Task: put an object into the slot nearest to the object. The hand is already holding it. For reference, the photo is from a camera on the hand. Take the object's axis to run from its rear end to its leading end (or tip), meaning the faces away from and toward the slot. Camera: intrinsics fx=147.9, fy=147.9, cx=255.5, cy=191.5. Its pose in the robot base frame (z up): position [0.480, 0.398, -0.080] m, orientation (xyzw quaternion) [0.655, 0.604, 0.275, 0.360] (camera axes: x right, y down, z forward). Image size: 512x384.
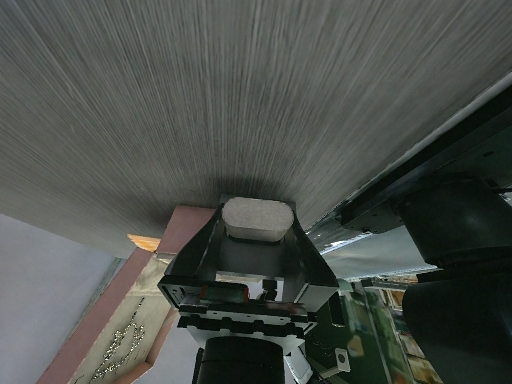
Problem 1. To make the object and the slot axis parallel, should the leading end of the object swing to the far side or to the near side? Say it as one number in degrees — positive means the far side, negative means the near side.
-4.2
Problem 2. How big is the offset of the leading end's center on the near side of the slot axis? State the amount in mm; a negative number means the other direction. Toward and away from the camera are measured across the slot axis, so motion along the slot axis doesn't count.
-2
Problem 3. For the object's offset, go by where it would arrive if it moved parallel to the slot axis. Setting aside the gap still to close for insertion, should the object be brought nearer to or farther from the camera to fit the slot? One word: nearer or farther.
nearer
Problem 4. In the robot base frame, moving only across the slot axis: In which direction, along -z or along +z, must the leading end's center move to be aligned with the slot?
+z
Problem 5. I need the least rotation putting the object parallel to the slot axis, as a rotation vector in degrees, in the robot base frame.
[-1, -4, 0]
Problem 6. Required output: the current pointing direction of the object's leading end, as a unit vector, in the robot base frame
[0.98, -0.18, -0.07]
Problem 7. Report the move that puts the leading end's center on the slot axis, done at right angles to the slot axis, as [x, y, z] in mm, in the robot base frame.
[0.1, 0.8, 2.1]
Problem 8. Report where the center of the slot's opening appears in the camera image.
(255, 230)
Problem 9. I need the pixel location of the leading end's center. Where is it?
(255, 226)
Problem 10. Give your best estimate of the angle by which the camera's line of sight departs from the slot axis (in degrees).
21.5
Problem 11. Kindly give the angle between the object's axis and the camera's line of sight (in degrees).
18.7
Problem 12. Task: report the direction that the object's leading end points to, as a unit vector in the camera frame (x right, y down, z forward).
[-0.05, 0.53, 0.85]
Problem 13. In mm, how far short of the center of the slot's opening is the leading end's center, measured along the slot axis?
Can't tell exactly from this far: about 1 to 21 mm. A closer look would settle it.
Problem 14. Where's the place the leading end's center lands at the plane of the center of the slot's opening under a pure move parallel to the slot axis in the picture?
(255, 229)
